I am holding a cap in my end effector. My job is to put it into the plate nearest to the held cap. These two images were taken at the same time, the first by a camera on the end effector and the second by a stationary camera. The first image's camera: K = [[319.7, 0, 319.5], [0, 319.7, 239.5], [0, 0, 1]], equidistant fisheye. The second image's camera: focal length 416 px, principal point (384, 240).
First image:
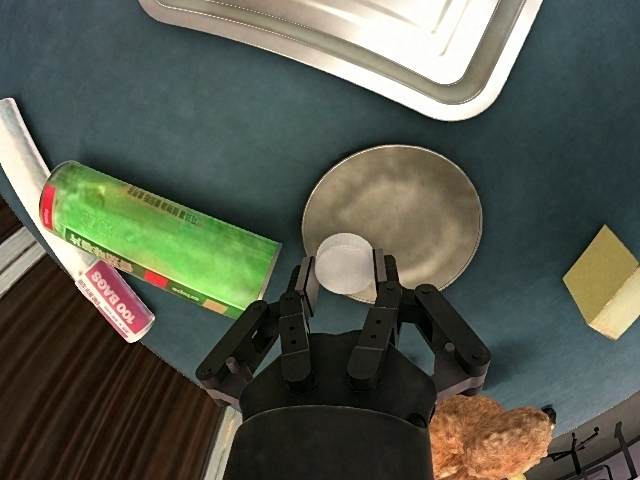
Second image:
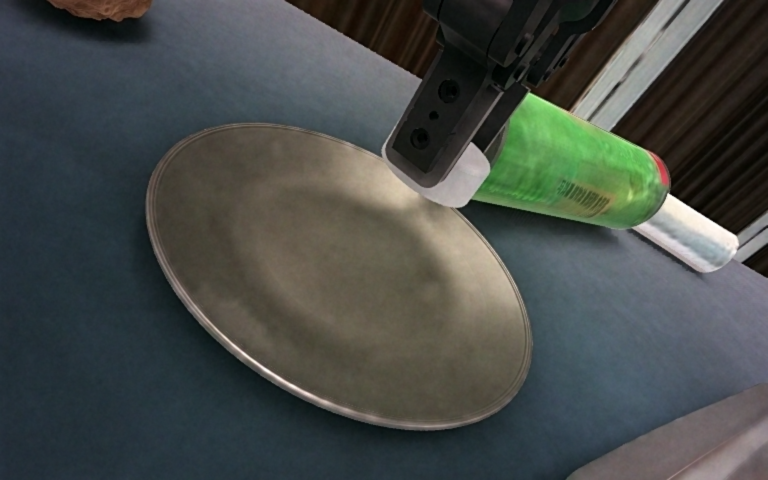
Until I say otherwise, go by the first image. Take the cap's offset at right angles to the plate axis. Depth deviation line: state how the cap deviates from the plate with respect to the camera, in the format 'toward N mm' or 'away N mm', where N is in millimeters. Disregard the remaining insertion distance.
away 5.0 mm
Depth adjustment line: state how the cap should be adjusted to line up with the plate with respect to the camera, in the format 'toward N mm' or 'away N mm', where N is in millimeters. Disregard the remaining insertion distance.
toward 5.0 mm
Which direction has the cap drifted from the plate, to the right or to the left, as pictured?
It has drifted to the left.
